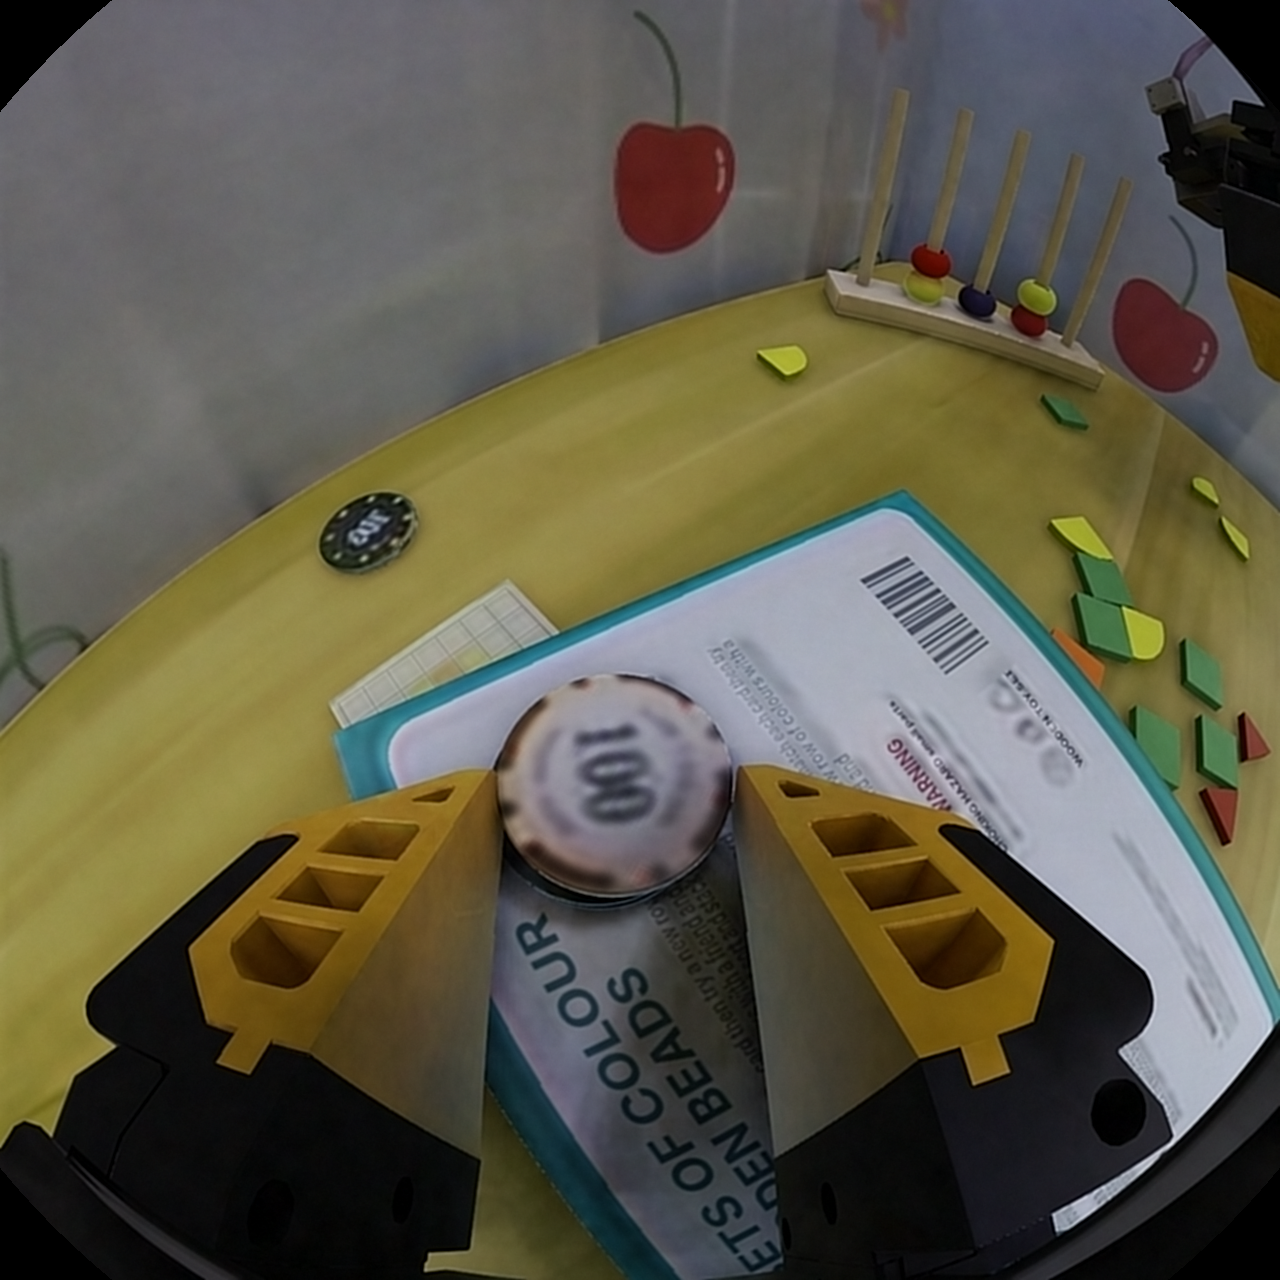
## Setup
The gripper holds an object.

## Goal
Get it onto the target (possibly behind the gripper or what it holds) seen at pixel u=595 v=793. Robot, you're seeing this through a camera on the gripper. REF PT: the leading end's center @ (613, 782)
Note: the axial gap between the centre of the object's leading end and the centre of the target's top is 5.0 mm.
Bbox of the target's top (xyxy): [486, 695, 707, 904]
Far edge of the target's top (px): (582, 695)
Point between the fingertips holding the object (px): (613, 791)
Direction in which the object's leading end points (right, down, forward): [0.01, 0.56, 0.83]
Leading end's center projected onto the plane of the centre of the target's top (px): (614, 791)

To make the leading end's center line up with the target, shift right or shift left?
Left

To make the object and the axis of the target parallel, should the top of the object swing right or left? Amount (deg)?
Right, 0.9°

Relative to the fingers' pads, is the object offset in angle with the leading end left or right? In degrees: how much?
Right, 0.9°

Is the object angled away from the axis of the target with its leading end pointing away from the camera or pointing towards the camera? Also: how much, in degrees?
Towards, 0.6°
